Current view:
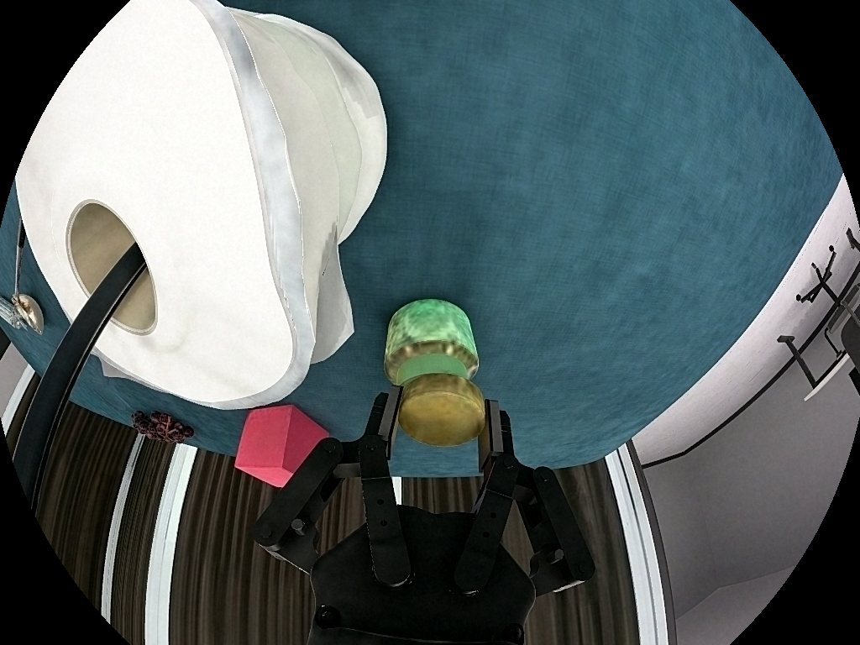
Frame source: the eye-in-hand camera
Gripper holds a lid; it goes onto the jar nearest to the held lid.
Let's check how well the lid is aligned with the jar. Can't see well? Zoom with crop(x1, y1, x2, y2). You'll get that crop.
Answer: crop(330, 310, 500, 480)
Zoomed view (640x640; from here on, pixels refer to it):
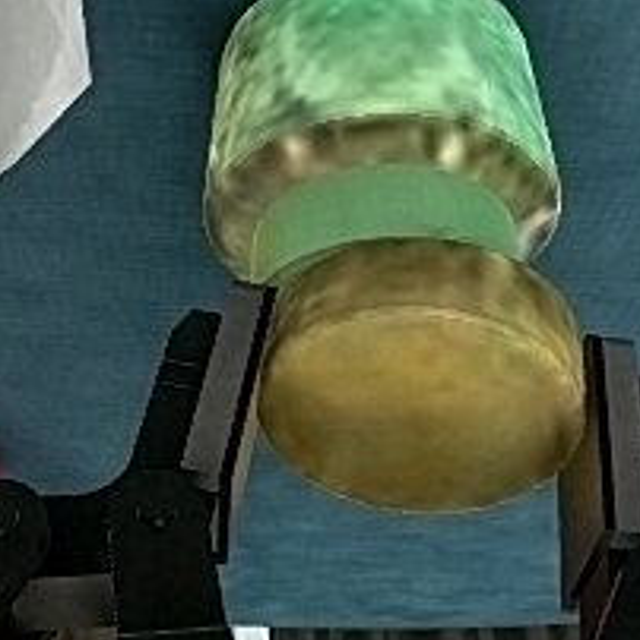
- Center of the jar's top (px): (388, 315)
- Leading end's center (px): (425, 350)
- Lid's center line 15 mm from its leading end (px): (418, 427)
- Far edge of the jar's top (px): (394, 379)
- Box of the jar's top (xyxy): [249, 236, 524, 379]
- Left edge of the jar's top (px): (250, 322)
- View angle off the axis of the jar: 58.9 degrees
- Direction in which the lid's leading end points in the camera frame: [0.10, -0.54, 0.83]
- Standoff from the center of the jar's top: 6.2 mm
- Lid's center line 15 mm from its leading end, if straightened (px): (432, 439)
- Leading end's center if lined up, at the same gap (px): (390, 350)
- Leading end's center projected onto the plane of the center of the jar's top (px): (422, 315)
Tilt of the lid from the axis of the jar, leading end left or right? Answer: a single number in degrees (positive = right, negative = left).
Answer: +7.3
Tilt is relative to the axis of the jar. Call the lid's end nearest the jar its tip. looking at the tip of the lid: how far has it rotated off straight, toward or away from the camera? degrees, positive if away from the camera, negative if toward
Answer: +12.8°
